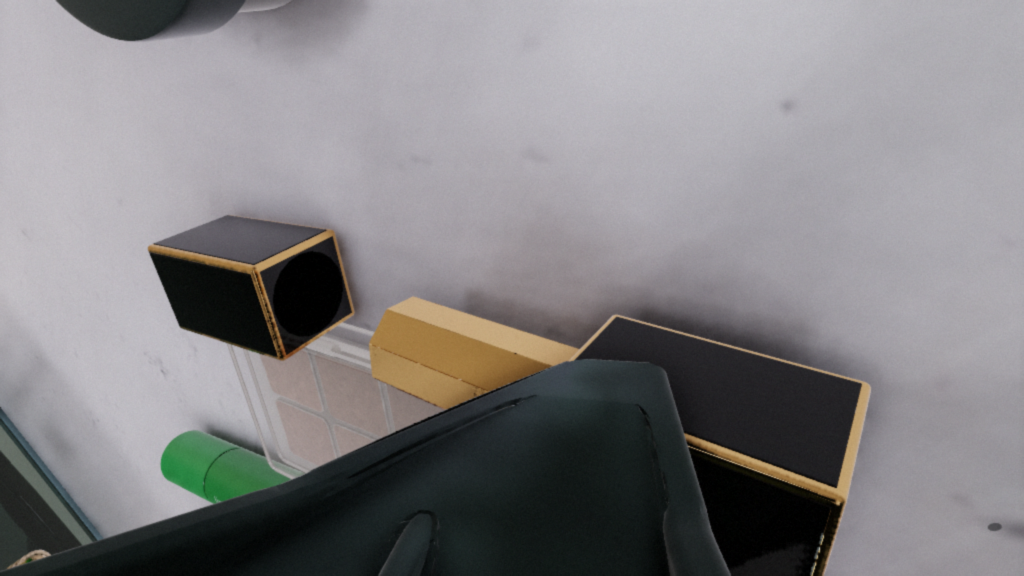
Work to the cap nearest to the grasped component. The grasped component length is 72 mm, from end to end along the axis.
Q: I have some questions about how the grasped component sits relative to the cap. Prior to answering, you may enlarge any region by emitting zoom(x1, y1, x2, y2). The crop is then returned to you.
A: zoom(120, 40, 550, 470)
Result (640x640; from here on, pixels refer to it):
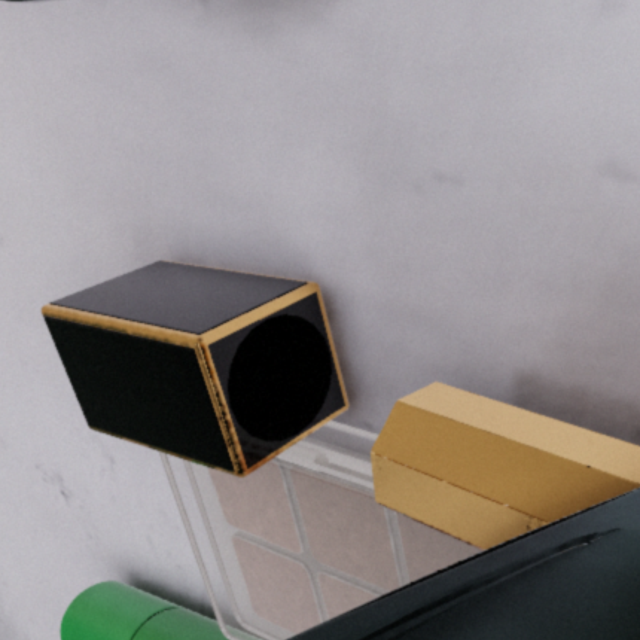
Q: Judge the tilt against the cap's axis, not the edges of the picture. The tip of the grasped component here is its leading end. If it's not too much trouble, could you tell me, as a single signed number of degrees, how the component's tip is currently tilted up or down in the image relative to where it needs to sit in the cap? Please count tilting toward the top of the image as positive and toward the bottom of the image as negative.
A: +5°
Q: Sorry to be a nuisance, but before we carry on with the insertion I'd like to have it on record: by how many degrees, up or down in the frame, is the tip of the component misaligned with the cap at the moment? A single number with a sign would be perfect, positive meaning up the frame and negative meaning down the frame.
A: +5°
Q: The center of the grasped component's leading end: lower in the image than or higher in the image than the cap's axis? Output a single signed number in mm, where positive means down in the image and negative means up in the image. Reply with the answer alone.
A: 4.9
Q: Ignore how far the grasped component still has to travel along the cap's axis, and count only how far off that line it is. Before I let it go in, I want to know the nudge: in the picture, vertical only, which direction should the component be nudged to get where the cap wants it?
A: Up
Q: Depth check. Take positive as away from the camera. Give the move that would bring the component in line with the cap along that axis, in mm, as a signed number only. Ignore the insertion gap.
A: +3.7
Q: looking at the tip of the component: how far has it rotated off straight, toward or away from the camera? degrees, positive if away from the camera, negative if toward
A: +2°
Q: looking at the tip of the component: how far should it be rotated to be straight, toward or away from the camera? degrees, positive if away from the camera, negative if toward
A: -2°
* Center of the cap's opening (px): (282, 378)
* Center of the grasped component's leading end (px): (421, 449)
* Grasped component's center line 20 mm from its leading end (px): (551, 499)
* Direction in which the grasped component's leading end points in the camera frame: [-0.82, -0.23, 0.52]
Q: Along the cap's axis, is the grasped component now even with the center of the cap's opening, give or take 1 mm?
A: No
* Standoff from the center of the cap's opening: 31.1 mm
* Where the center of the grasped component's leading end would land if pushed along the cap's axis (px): (253, 406)
